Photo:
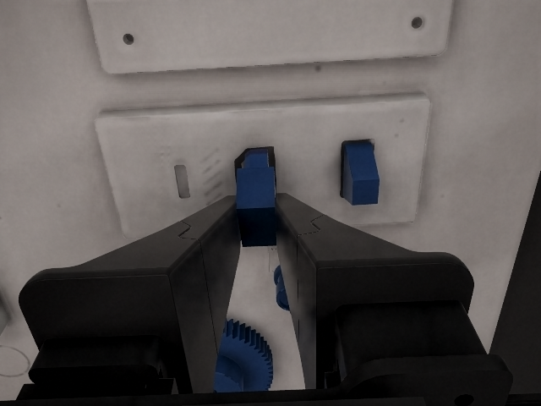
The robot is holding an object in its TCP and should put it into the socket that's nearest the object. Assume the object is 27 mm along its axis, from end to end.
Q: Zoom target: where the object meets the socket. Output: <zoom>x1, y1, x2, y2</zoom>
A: <zoom>150, 90, 350, 290</zoom>
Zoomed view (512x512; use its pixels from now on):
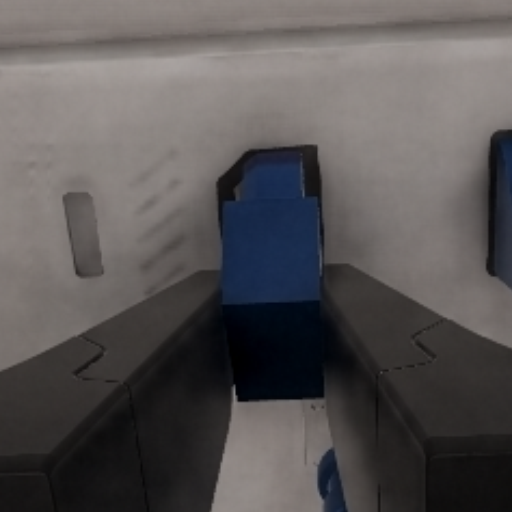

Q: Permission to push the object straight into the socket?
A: Not yet. Swing the object's back end 20° closer to the camera, pivoting on its leading end. Shift the object 0.6 mm left and 6.7 mm farther from the camera. Then slide it straight in.

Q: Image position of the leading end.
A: (275, 194)

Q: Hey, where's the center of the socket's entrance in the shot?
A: (271, 221)

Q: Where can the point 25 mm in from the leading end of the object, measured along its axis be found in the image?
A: (276, 341)

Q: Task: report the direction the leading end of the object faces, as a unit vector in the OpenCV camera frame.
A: [-0.02, -0.78, 0.62]

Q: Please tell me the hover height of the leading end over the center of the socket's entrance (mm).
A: 4.8 mm

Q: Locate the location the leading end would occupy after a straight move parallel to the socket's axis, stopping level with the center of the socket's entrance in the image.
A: (275, 179)
